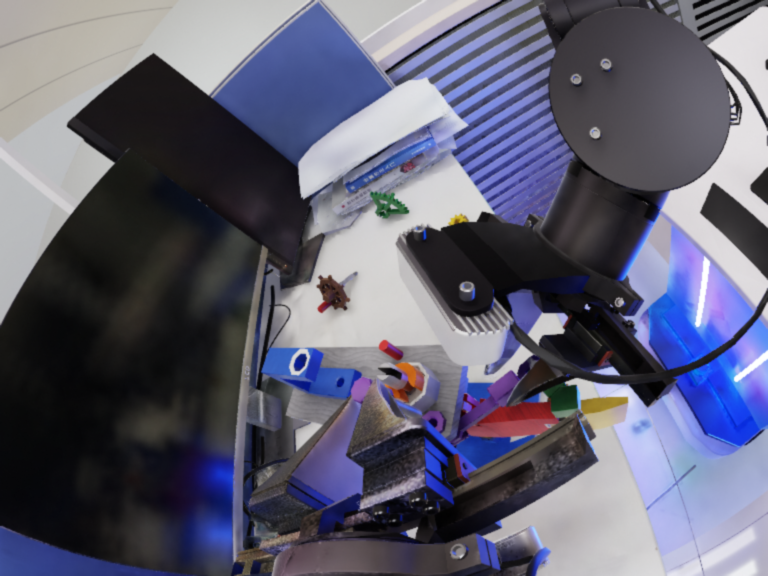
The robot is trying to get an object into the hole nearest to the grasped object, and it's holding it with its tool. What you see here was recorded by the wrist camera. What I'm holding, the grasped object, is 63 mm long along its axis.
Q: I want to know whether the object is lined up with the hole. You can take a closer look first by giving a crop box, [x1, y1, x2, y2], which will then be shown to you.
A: [370, 360, 470, 460]
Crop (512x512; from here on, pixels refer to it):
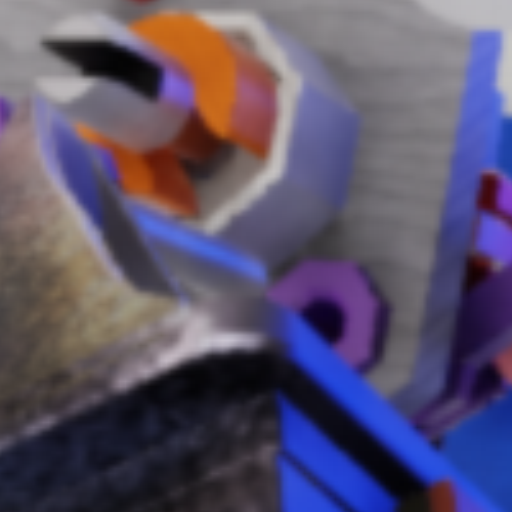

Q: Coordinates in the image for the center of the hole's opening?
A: [316, 323]

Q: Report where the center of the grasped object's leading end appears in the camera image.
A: [254, 283]

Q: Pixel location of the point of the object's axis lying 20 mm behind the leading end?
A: [173, 249]

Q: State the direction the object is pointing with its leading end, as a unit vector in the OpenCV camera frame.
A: [0.57, 0.49, 0.66]

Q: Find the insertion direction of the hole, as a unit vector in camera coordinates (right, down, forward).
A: [0.58, 0.50, 0.64]

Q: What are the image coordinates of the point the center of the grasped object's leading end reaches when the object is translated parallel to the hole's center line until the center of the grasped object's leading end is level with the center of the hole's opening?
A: [313, 309]

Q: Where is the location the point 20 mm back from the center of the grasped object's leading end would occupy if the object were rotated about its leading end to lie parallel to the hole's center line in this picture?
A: [171, 246]

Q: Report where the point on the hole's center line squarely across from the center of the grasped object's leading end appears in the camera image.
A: [257, 298]

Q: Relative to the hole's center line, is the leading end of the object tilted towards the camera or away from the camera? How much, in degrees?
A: Away, 1.5 degrees

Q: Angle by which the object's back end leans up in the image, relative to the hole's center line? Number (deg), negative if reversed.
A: -0.6

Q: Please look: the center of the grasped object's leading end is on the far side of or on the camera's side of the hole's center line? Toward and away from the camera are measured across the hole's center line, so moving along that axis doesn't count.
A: Far side
